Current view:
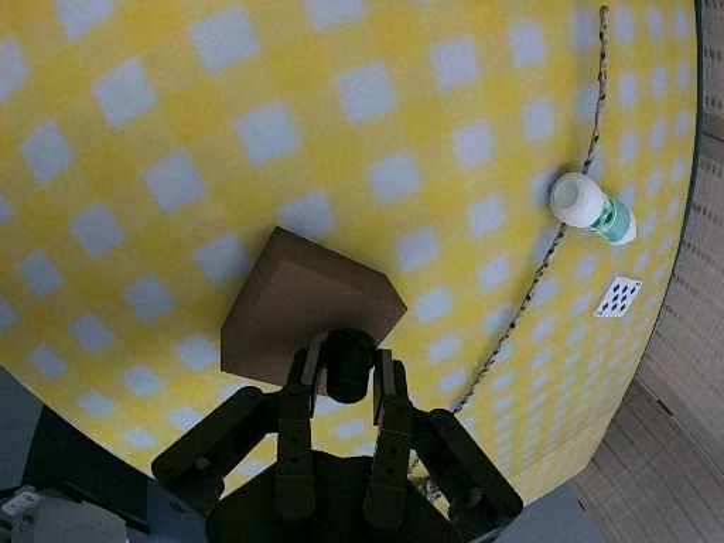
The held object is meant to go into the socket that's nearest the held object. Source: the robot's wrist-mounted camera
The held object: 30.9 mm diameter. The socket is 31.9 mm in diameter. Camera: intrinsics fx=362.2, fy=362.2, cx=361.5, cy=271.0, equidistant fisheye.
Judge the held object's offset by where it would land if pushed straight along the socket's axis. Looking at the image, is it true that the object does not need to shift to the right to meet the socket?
Yes
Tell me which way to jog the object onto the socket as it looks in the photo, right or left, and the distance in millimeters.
Left, 10 millimeters
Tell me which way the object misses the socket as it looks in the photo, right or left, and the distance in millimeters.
Right, 10 millimeters
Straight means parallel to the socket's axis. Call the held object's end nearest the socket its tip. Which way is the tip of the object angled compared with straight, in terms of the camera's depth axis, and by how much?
Away from the camera, 6.5°
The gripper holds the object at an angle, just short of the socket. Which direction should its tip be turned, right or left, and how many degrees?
Left, 18.0 degrees
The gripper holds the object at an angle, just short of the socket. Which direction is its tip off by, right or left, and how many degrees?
Right, 18.0 degrees
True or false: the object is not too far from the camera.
True
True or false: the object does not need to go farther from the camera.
False
